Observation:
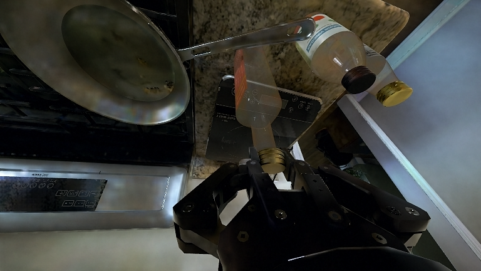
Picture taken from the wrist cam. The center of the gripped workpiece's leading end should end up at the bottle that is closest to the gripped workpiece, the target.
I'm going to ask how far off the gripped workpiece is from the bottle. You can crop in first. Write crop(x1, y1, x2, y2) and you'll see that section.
crop(200, 100, 300, 200)
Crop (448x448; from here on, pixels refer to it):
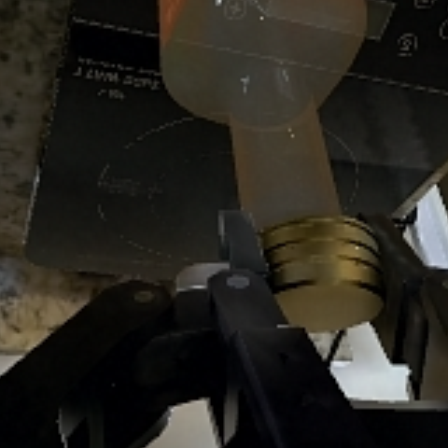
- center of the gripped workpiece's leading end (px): [310, 246]
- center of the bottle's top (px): [292, 227]
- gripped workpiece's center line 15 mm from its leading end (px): [317, 304]
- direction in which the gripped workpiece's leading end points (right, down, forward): [0.01, -0.82, 0.58]
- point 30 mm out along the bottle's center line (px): [313, 343]
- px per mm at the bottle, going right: 4.0
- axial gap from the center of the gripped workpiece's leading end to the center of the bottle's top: 6 mm
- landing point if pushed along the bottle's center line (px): [306, 226]
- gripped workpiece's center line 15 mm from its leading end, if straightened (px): [322, 302]

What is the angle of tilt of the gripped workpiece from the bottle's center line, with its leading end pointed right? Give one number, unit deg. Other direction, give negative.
+3.7

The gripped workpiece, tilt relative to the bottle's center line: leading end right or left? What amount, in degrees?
right, 3.7°

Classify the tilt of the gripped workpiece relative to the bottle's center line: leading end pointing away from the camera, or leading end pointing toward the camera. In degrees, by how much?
toward, 1.3°
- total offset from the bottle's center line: 4 mm
